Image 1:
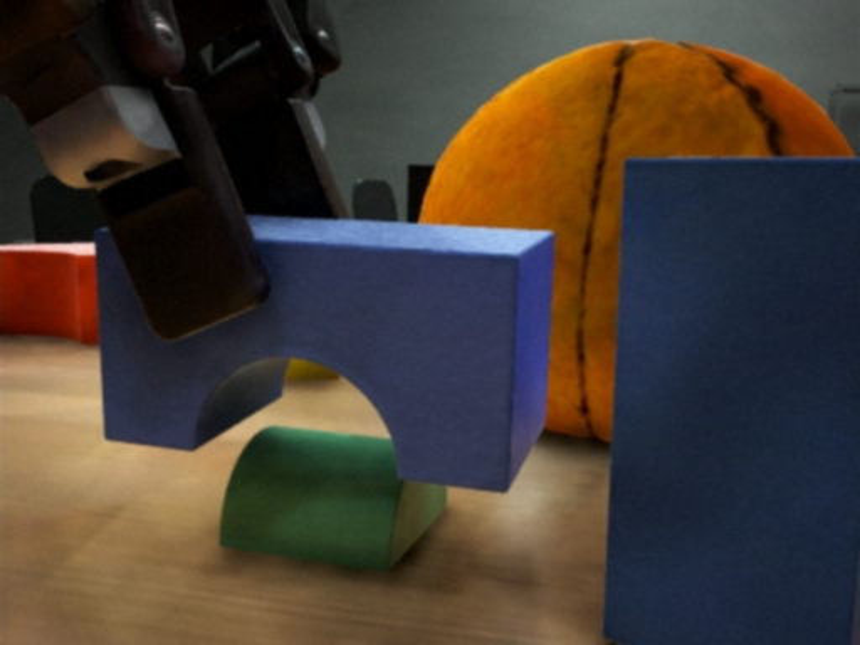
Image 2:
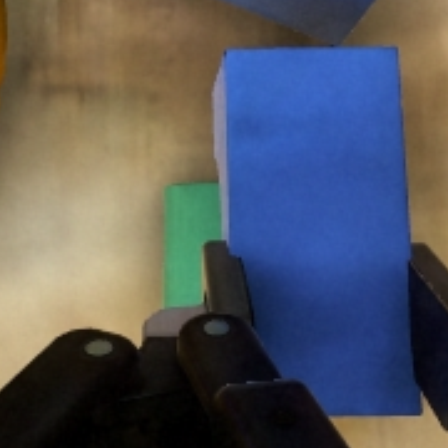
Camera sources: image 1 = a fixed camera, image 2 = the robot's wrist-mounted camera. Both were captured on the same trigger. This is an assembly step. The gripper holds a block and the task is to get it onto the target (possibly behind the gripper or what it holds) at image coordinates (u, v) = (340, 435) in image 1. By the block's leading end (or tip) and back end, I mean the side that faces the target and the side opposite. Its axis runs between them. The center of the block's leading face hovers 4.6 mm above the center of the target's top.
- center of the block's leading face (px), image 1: (333,434)
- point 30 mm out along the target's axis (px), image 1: (340,290)
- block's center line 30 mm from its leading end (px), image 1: (333,276)
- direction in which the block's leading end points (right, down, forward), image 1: [-0.02, 0.98, 0.21]
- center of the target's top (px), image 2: (231,250)
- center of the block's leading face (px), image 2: (288,232)
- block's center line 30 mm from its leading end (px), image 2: (312,227)
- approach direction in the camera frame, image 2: [0.05, 0.13, 0.99]
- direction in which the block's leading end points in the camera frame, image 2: [0.00, 0.15, 0.99]
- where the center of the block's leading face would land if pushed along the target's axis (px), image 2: (286,233)
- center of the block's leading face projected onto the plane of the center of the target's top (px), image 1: (333,457)
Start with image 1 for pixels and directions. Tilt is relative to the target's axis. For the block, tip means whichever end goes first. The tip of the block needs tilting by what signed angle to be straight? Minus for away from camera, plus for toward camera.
+3.1°
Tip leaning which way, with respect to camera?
Away from the camera.
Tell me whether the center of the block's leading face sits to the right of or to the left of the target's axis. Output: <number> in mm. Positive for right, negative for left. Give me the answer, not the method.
-1.5
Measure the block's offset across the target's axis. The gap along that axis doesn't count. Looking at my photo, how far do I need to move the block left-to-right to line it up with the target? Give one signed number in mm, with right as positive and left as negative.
+1.5 mm
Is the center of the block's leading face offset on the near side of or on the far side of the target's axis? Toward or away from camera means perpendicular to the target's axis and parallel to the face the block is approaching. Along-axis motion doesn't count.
near side
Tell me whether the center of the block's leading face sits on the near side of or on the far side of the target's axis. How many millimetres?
near side, 14.8 mm
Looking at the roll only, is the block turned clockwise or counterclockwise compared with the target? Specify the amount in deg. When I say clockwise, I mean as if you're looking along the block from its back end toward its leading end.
counterclockwise, 0.9 deg
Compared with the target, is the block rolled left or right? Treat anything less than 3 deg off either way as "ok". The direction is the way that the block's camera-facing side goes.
ok
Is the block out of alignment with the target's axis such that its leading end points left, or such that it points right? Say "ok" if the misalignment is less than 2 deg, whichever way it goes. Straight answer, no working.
ok
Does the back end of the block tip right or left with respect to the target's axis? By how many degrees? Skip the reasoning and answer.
right, 0.3 deg
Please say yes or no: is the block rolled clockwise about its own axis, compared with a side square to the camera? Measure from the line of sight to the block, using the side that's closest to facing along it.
yes
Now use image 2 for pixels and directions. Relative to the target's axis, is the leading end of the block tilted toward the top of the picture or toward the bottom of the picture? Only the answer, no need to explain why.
down
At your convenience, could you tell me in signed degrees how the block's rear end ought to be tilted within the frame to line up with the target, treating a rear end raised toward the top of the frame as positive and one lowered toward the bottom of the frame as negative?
-1.5°
